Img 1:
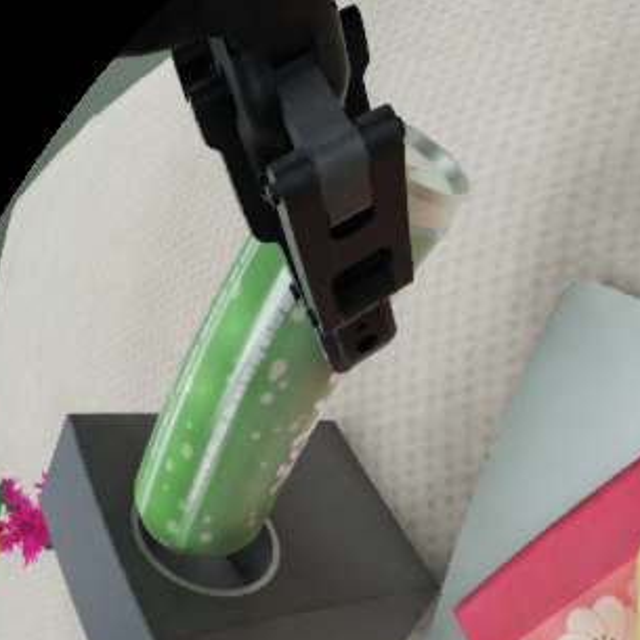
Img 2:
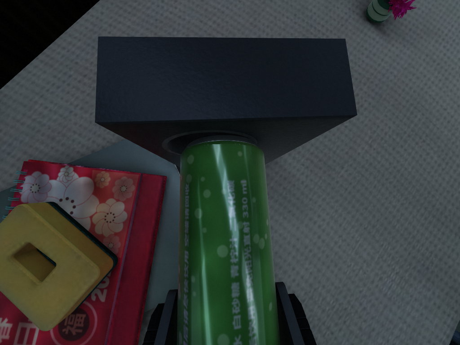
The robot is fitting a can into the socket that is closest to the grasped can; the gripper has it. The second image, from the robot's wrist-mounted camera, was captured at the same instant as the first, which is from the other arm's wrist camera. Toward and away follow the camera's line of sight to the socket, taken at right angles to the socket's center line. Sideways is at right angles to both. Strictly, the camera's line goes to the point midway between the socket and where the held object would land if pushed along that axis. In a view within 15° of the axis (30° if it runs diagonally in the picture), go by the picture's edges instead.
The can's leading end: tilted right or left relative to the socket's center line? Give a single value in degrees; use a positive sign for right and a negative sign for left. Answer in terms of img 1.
2
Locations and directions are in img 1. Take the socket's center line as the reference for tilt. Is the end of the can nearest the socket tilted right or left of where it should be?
right
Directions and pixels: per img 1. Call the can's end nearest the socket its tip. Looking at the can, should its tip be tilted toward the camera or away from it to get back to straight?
toward
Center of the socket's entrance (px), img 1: (207, 530)
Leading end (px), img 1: (195, 512)
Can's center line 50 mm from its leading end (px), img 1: (245, 398)
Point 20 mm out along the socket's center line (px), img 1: (228, 487)
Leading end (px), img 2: (222, 149)
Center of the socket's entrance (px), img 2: (211, 147)
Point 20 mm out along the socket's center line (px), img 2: (212, 175)
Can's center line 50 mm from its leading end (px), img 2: (225, 223)
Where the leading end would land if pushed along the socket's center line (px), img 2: (222, 145)
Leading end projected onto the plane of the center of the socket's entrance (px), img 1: (193, 516)
